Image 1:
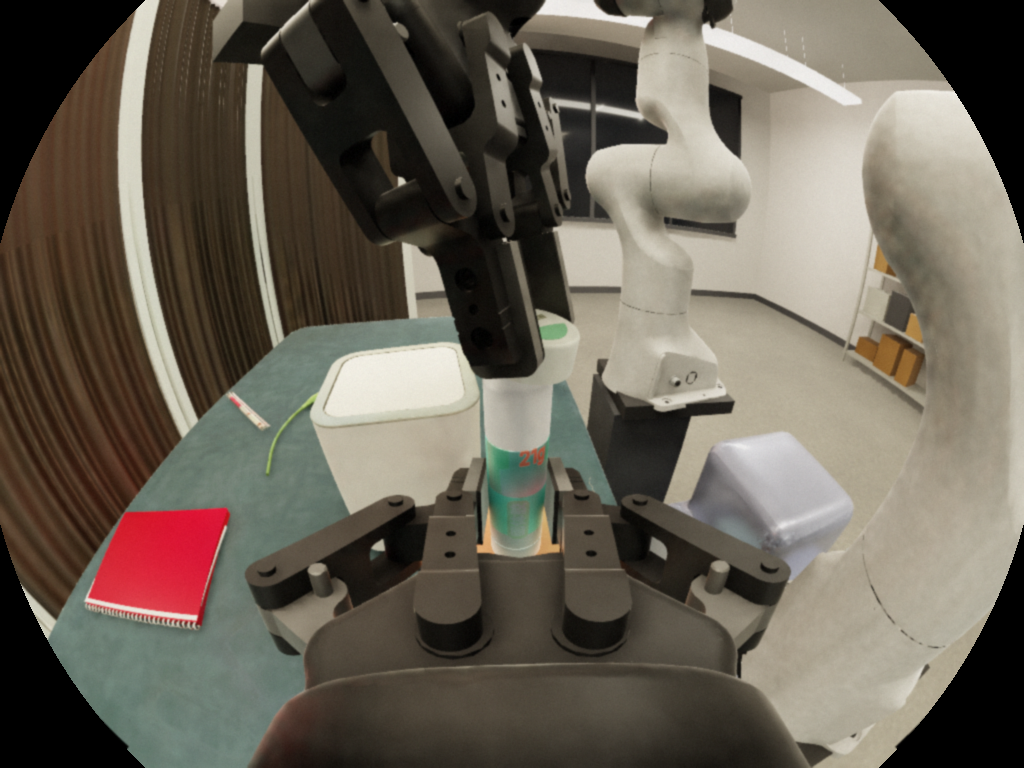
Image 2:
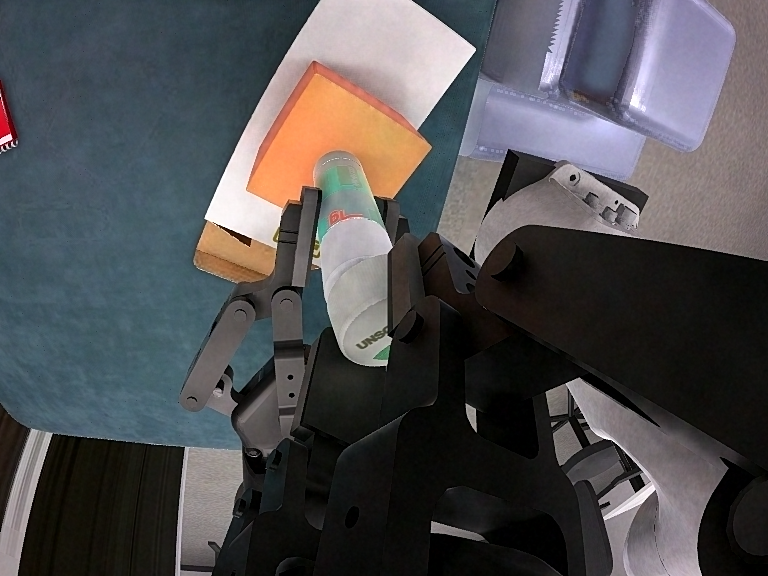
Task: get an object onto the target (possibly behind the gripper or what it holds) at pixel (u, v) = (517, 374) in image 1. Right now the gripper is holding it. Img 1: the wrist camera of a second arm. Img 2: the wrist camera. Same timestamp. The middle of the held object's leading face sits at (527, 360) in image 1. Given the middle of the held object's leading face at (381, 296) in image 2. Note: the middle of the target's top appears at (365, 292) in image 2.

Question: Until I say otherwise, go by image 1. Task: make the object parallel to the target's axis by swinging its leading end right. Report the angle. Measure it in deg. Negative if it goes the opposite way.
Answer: 9.0

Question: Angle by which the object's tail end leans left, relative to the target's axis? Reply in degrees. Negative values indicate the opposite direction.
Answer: -9.0

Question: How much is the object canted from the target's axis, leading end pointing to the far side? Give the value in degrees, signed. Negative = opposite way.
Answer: 3.6

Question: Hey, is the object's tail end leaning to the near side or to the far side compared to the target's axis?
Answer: Near side

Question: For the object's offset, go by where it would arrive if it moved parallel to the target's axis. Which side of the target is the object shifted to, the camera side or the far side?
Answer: The far side, 3 mm.

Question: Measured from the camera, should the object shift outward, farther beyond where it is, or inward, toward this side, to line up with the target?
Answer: Inward

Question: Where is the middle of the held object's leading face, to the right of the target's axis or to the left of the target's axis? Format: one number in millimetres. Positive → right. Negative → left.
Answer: 3

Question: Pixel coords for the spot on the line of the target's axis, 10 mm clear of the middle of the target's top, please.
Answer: (517, 348)

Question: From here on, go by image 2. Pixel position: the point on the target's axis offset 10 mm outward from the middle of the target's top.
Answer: (370, 315)

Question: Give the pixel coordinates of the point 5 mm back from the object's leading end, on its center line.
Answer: (386, 308)

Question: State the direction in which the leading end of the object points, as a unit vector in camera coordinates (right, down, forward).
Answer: [-0.31, -0.68, 0.67]

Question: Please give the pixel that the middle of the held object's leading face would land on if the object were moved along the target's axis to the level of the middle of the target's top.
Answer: (378, 287)

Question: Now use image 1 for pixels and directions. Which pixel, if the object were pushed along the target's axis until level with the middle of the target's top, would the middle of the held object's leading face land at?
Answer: (527, 371)

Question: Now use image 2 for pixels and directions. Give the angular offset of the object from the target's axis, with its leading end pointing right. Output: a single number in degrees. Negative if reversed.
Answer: -6.5

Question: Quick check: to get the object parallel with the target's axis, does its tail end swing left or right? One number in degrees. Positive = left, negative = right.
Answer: 6.5
